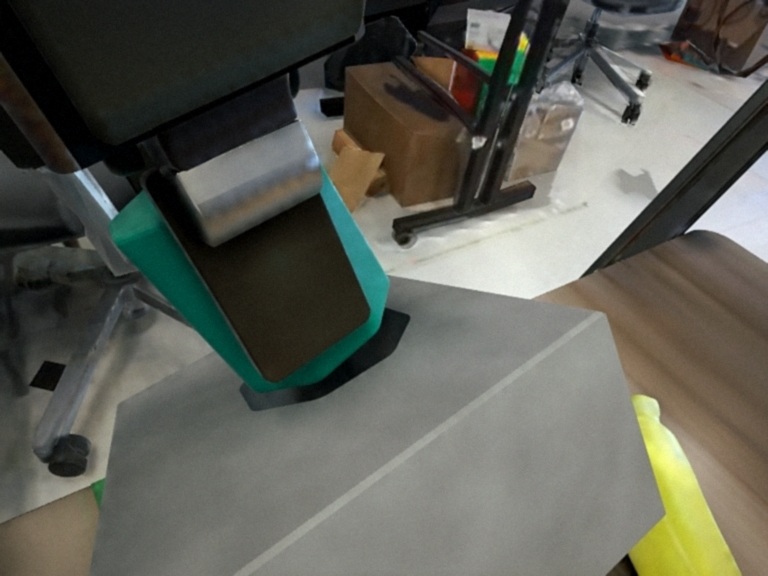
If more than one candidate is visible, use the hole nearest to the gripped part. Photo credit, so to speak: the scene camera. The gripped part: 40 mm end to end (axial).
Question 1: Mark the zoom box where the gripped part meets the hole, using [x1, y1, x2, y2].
[200, 110, 540, 450]
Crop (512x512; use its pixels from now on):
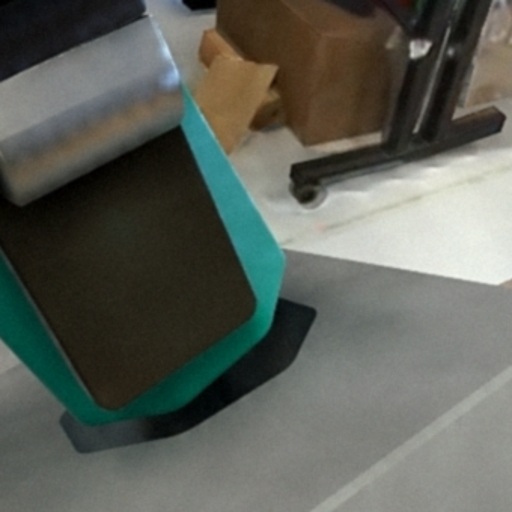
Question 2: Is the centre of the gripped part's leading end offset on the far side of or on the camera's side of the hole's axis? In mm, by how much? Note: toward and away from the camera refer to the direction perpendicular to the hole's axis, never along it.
Far side, 0.3 mm
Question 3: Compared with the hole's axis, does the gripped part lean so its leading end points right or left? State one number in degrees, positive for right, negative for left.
+9
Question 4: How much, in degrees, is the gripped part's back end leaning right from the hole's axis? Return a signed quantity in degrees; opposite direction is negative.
-9
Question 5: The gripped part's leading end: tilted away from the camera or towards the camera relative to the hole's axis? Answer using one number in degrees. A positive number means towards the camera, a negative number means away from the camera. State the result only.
-15
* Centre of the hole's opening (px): (187, 365)
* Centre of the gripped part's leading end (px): (168, 321)
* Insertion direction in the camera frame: [0.39, 0.88, 0.28]
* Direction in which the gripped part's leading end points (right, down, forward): [0.44, 0.72, 0.54]
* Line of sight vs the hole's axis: 70 degrees
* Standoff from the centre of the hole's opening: 7.4 mm
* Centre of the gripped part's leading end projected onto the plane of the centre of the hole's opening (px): (189, 362)
